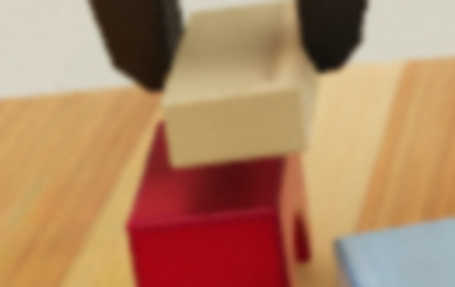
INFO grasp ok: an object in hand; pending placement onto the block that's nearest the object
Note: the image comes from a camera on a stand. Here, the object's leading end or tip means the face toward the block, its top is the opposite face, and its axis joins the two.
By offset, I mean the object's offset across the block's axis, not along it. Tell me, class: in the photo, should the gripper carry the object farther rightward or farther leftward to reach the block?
It should carry it farther leftward.
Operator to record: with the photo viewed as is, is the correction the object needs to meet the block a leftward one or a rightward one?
Leftward
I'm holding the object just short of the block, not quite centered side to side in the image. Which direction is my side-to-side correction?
Leftward.
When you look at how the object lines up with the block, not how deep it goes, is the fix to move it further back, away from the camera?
Yes
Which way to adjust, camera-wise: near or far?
Far.
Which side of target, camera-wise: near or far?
Near.
